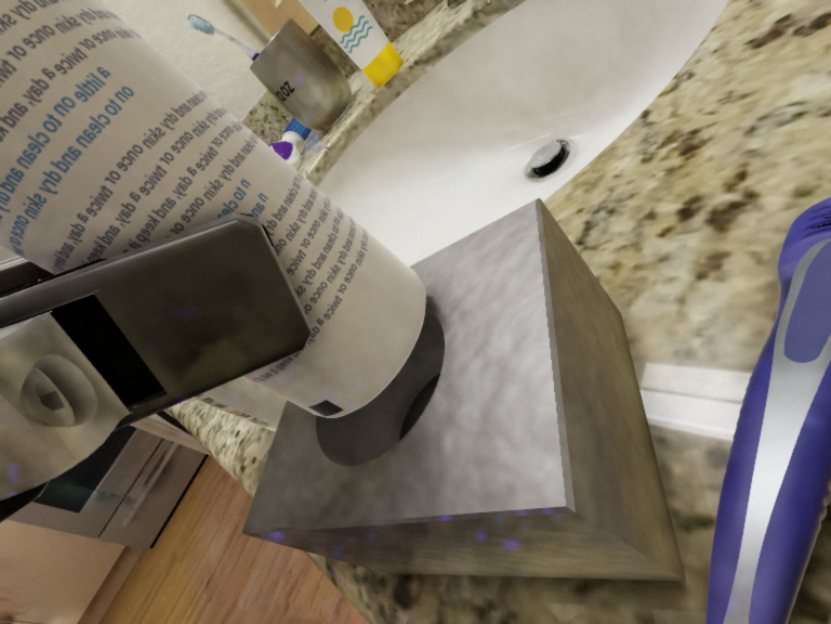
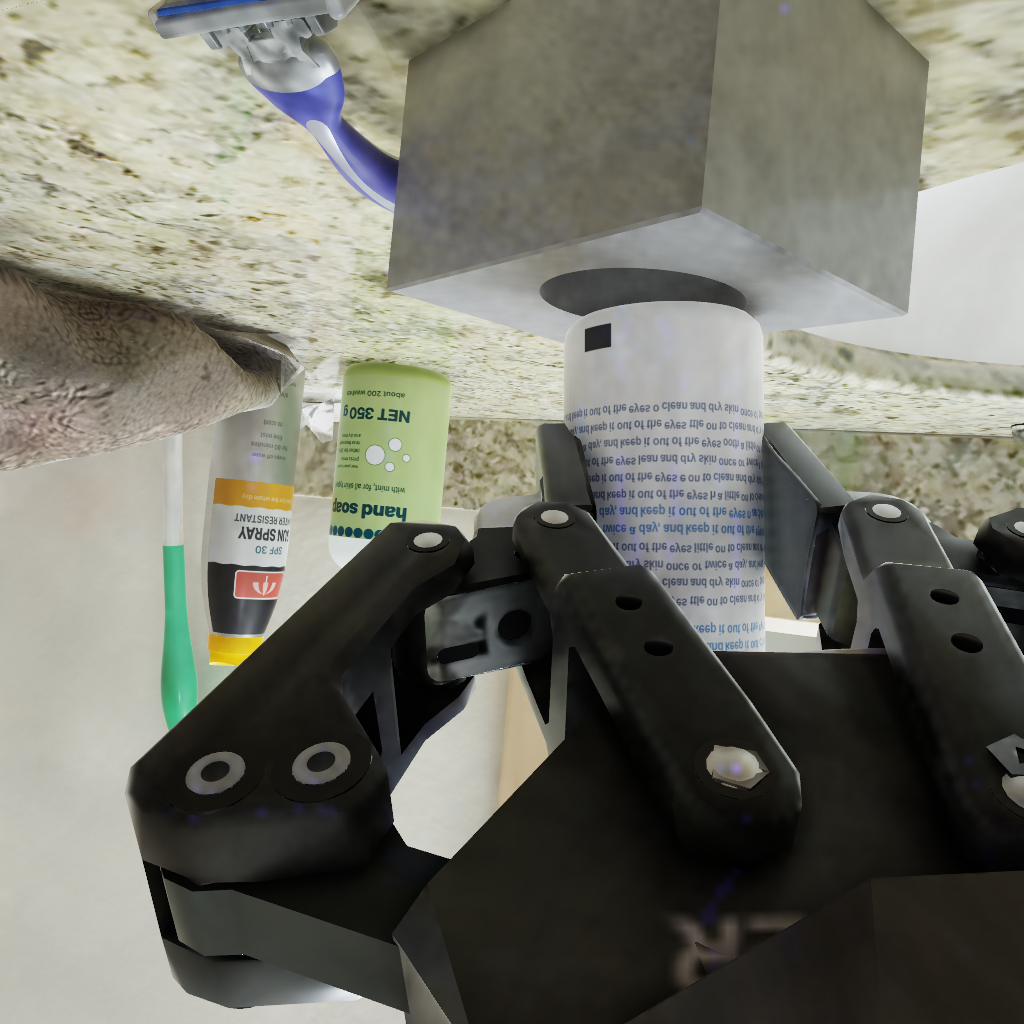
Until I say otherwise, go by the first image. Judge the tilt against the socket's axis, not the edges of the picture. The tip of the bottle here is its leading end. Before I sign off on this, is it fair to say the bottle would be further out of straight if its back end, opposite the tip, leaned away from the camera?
Yes

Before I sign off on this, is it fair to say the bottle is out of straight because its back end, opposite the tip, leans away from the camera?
Yes

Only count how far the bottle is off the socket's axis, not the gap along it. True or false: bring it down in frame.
True

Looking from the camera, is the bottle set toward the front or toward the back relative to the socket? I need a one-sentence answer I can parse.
It is set toward the back.

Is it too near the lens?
No

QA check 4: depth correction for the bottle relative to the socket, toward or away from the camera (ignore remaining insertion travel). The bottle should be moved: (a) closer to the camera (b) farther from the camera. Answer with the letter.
a
